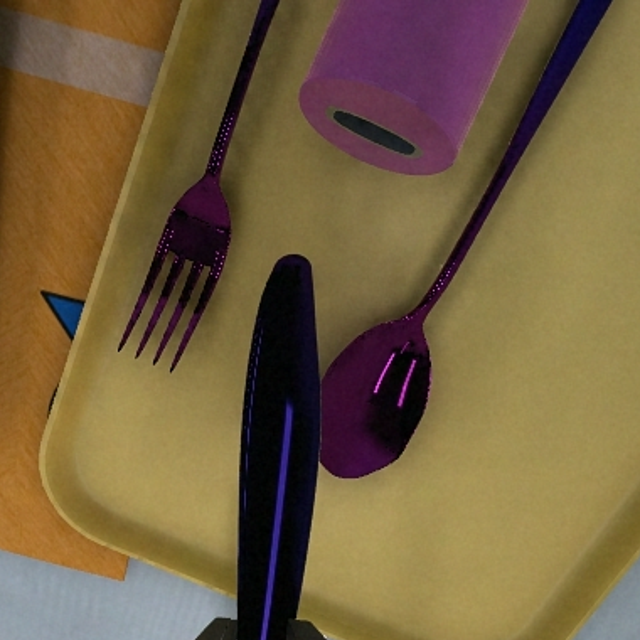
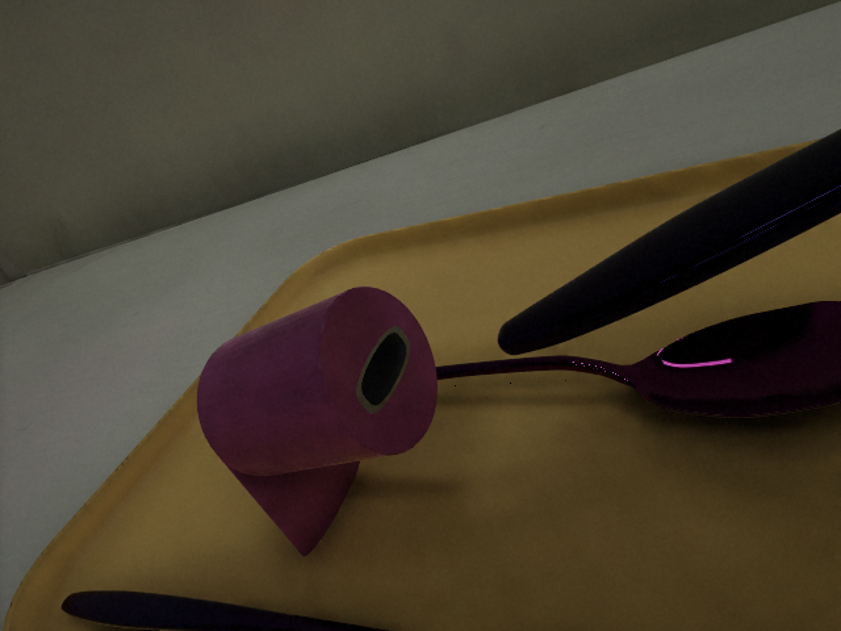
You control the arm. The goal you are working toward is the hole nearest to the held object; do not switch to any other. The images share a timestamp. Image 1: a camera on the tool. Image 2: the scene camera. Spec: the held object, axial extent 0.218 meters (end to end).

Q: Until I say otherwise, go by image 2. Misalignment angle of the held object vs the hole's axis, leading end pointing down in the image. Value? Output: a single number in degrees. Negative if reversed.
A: 11.3
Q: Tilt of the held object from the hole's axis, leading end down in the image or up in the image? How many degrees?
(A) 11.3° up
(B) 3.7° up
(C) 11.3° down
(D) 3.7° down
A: C
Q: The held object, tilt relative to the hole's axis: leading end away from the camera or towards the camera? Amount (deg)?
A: Towards, 16.4°
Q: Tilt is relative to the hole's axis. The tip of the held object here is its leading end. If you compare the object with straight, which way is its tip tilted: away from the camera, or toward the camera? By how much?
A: Toward the camera, 16.4 degrees
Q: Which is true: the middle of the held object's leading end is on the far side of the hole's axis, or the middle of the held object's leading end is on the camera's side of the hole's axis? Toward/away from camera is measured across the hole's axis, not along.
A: Camera's side
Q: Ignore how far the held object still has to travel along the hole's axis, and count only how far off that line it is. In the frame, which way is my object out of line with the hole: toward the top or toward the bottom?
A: bottom
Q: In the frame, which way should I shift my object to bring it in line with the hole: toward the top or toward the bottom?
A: top
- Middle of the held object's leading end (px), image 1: [294, 253]
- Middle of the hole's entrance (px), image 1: [374, 133]
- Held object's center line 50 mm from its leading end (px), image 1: [277, 476]
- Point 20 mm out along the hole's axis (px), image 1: [336, 217]
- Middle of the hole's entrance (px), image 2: [385, 367]
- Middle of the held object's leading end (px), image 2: [498, 344]
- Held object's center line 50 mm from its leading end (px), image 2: [791, 193]
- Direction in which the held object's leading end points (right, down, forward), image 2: [-0.83, 0.46, 0.31]
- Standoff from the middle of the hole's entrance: 31 mm
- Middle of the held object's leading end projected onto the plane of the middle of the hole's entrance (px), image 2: [372, 379]
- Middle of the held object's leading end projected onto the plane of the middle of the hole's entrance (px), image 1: [353, 120]
